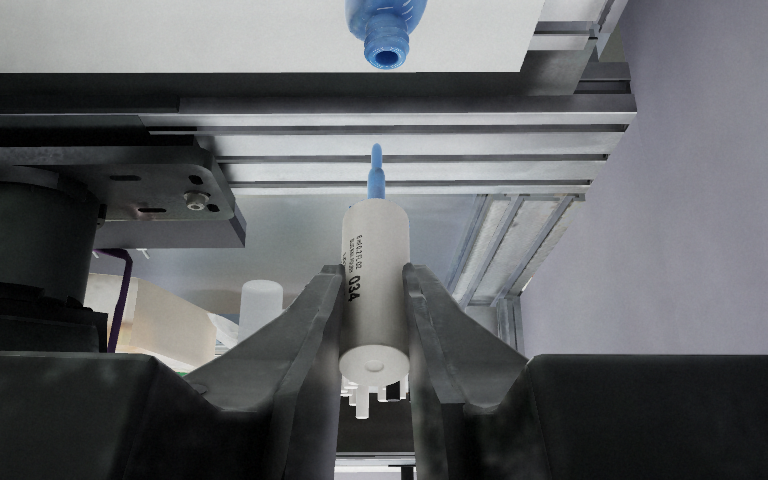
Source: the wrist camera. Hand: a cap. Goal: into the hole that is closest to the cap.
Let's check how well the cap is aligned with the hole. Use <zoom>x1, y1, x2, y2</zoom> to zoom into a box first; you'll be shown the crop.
<zoom>220, 0, 500, 280</zoom>
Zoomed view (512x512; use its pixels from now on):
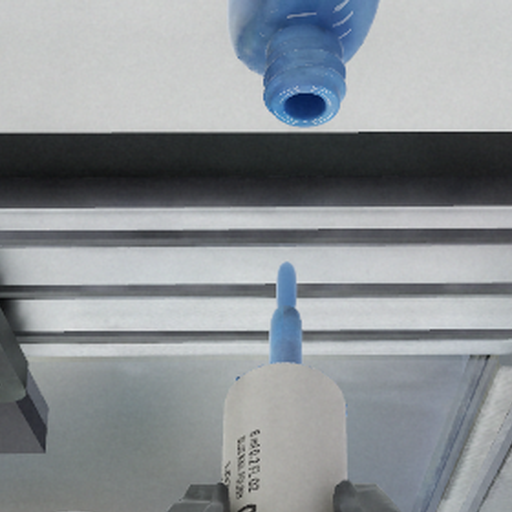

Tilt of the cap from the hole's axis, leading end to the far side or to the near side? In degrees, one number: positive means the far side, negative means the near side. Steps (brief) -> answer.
If it were straight, the cap would be seen about 60° from end-on
It's seen about 35° from end-on
Its back end leans 60 - 35 = 25° to the near side, so its leading end points to the far side
=> 25

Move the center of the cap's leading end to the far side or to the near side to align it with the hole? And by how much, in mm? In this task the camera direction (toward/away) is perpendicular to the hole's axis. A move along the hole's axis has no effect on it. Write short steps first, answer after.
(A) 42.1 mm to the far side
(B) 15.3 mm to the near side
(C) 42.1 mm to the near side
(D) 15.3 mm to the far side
Leading end at [286, 264], hole at [305, 107]
Gap along the axis ≈ 18.5 mm
Pushed straight in, it lands at [286, 166]
Its miss has a component of 59.0 px to the far side
Scale that way ≈ 3.85 px/mm
Offset = 59.0 / 3.85 = 15.3 mm
=> B

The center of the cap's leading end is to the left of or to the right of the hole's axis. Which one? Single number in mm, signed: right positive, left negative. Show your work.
Leading end at [286, 264], hole at [305, 107]
Gap along the axis ≈ 18.5 mm
Pushed straight in, it lands at [286, 166]
Its miss has a component of 18.5 px left
Scale that way ≈ 6.33 px/mm
Offset = 18.5 / 6.33 = 2.9 mm
=> -2.9
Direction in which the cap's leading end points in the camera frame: [0.00, -0.68, 0.73]
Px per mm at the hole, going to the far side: 4.2
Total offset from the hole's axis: 15.6 mm
